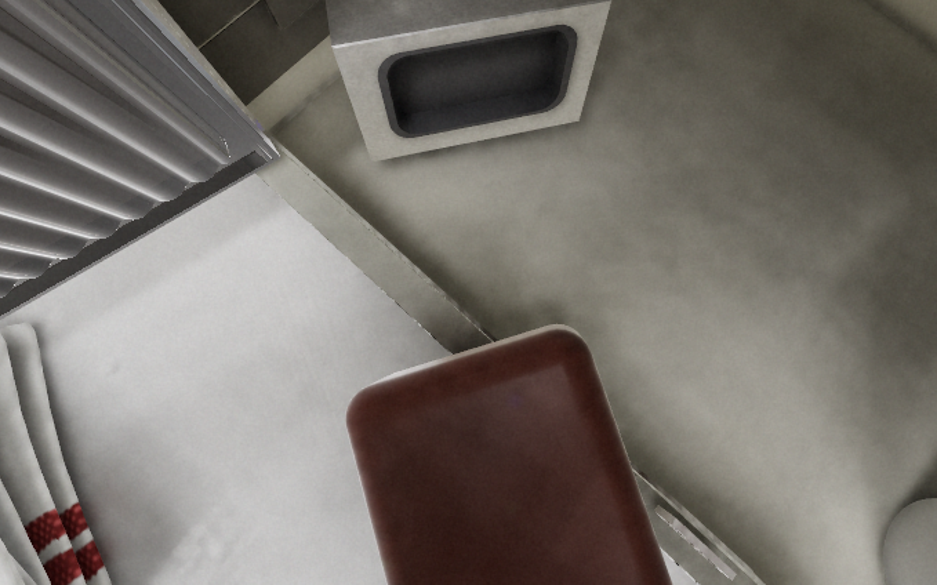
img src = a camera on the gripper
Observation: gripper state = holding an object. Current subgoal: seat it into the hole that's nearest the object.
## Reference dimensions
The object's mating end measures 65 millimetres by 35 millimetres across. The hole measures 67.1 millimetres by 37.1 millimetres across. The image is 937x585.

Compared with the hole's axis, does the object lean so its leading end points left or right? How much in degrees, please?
Left, 2 degrees
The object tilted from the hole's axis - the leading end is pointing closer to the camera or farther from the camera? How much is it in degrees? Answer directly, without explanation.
Closer, 18 degrees
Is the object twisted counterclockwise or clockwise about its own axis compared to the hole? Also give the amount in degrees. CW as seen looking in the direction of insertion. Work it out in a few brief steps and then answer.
Across its leading end, its midline runs from (368, 383) to (565, 322)
Matched to the hole, that would run from (359, 387) to (561, 321)
So it's rolled about 15° counterclockwise
Final answer: Counterclockwise, 15 degrees
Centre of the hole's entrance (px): (479, 86)
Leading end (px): (463, 353)
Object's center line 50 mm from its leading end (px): (520, 542)
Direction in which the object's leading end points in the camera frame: [-0.30, -0.94, 0.15]
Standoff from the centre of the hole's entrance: 97.9 mm
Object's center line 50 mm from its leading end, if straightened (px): (513, 569)
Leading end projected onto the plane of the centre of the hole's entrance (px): (405, 102)
